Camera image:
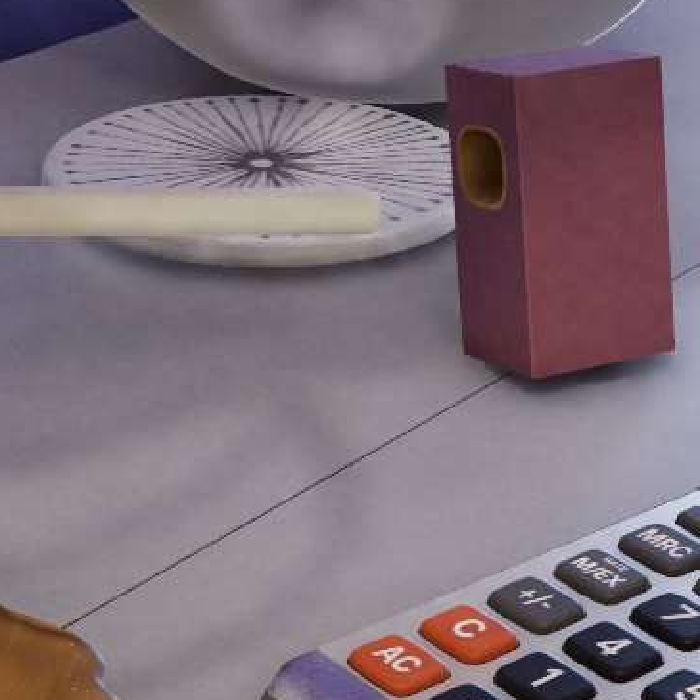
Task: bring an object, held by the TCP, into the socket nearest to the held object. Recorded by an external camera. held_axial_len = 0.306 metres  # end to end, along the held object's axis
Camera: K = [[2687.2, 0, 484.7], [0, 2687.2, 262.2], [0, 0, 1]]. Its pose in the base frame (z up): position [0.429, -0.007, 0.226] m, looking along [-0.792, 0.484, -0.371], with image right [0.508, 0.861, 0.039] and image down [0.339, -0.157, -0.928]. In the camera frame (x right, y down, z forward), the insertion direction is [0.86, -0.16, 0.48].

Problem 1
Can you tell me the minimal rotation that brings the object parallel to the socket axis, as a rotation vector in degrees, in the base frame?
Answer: [7, 0, 1]
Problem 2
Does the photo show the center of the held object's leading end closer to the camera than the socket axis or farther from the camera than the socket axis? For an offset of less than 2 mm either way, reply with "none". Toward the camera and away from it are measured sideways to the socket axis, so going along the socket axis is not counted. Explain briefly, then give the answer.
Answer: Leading end at [369, 210], socket at [481, 166]
Gap along the axis ≈ 28.5 mm
Pushed straight in, it lands at [495, 189]
Its miss has a component of 10.0 px closer to the camera
Scale that way ≈ 2.44 px/mm
Offset = 10.0 / 2.44 = 4.1 mm
So: closer
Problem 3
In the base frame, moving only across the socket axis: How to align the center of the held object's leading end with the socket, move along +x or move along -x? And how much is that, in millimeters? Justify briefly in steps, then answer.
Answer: Move down in the image ≈ -4.9 mm, along [0.39, 0.00, -0.92]
Move farther from the camera ≈ 4.1 mm, along [-0.92, 0.00, -0.39]
x: -4.9 × 0.39 + 4.1 × -0.92 = -5.7 mm
So: -x, 5.7 mm
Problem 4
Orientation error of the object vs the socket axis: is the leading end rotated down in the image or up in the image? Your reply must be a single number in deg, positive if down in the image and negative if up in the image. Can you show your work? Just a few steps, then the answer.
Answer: Leading end at [369, 210]
50 mm back along its center line: [132, 219]
If it were straight, that would be at [132, 250]
The difference has a component of 30.8 px up in the image
At about 5.39 px/mm, that's 30.8 / 5.39 = 5.7 mm
Its tail end leans asin(5.7 / 50) = 7° that way, so its leading end points down in the image
So: 7
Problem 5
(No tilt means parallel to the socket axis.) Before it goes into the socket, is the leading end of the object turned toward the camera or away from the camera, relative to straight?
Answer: away
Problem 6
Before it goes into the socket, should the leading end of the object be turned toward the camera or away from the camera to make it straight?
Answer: toward
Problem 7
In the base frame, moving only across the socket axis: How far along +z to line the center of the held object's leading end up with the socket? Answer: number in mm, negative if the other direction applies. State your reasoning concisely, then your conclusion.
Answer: Move down in the image ≈ -4.9 mm, along [0.39, 0.00, -0.92]
Move farther from the camera ≈ 4.1 mm, along [-0.92, 0.00, -0.39]
z: -4.9 × -0.92 + 4.1 × -0.39 = 2.9 mm
So: 2.9
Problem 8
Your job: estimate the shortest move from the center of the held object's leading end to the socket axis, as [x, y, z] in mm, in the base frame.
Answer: [-5.7, 0.0, 2.9]
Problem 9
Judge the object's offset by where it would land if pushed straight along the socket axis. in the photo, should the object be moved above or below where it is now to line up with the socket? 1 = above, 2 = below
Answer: 1
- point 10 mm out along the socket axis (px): [438, 173]
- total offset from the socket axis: 6.4 mm
